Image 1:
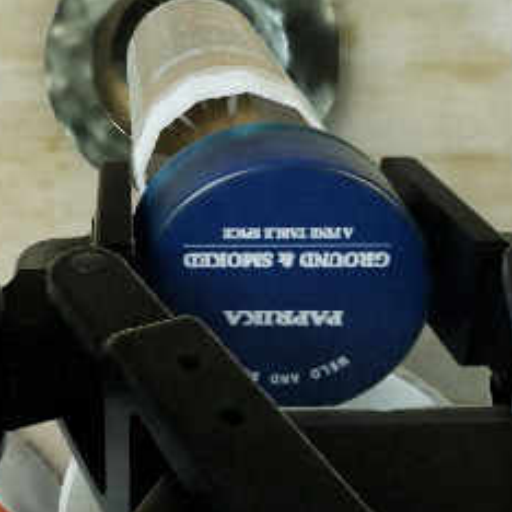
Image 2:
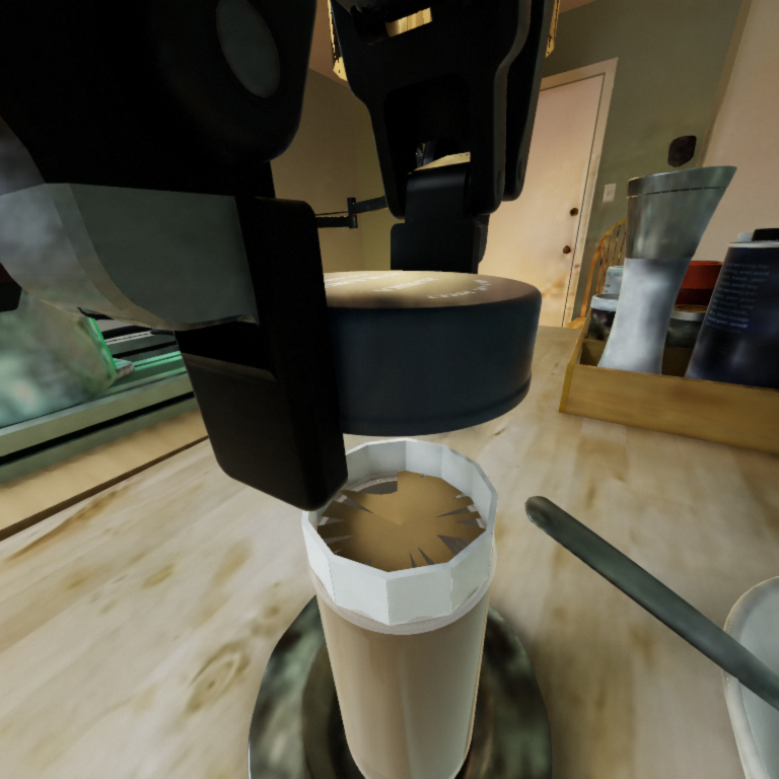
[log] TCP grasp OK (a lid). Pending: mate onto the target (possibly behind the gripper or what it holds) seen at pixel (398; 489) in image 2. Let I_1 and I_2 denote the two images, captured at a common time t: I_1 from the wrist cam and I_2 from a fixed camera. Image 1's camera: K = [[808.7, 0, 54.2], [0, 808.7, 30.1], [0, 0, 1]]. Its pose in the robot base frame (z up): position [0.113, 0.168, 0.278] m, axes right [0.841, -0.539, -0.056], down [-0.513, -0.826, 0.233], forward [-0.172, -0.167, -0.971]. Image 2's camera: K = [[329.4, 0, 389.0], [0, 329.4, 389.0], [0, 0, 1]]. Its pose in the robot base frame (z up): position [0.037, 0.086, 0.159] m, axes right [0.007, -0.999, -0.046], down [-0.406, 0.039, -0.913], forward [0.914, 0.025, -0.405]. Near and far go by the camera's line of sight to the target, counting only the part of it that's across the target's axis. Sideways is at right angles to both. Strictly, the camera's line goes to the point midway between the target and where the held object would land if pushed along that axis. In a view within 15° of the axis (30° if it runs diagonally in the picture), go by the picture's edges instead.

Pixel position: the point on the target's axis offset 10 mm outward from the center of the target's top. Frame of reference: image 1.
x=245, y=201

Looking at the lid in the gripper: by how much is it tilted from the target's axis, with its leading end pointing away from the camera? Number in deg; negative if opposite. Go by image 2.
+0.8

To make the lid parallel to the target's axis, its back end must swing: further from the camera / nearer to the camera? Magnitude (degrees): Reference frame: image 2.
further, 0.8°

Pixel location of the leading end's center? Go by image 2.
x=391, y=366

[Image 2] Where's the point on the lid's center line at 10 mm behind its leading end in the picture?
x=391, y=316

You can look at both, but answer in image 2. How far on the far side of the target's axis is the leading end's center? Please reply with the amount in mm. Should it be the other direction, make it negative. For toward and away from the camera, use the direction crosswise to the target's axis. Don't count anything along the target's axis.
+0.3

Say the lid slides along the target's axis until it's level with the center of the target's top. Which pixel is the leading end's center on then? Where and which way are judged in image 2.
x=397, y=489

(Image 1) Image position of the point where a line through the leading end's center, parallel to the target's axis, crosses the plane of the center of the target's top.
x=238, y=179

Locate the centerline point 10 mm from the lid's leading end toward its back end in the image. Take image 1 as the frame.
x=276, y=277

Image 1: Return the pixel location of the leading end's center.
x=264, y=247

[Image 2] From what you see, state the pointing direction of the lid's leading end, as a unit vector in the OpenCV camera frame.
[0.00, 0.91, 0.42]

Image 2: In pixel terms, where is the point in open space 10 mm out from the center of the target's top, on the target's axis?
x=397, y=454

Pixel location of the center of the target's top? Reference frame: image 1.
x=237, y=181
